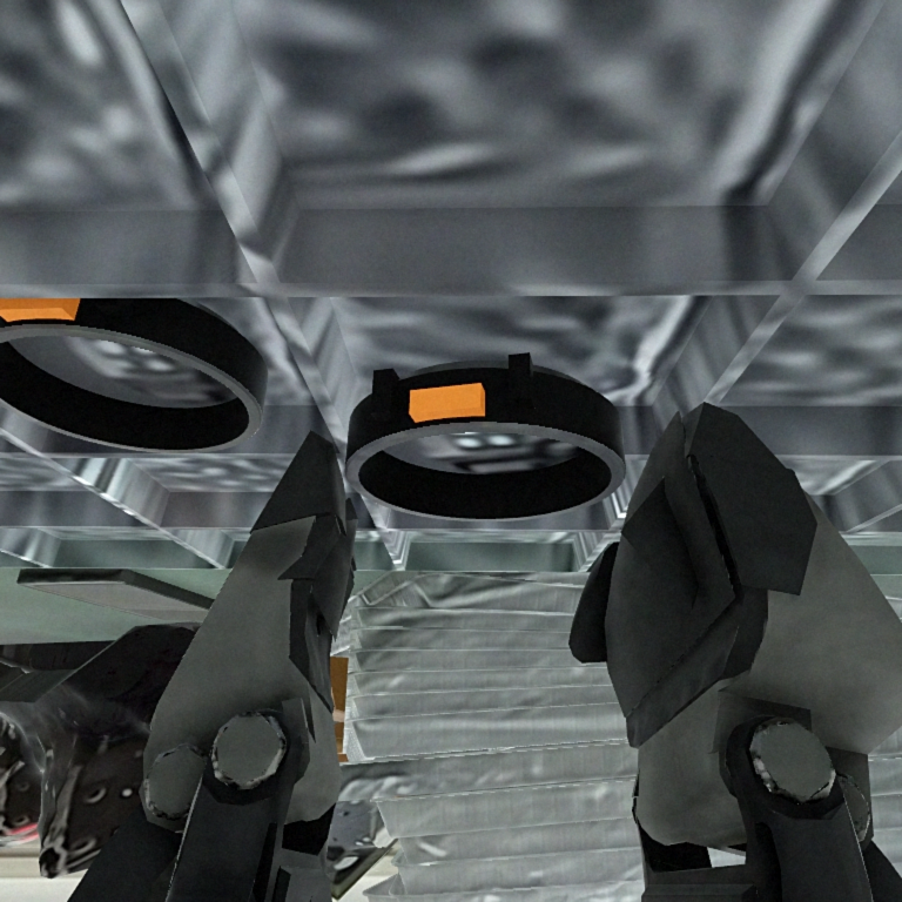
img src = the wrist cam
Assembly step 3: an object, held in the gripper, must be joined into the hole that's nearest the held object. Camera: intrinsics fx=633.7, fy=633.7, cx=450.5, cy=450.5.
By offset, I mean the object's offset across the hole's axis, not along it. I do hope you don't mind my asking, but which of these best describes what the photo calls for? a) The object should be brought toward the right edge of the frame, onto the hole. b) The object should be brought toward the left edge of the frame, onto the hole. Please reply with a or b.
a
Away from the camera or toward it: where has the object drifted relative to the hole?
Away from it
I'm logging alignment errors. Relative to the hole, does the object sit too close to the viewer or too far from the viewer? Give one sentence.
It sits too far from the viewer.
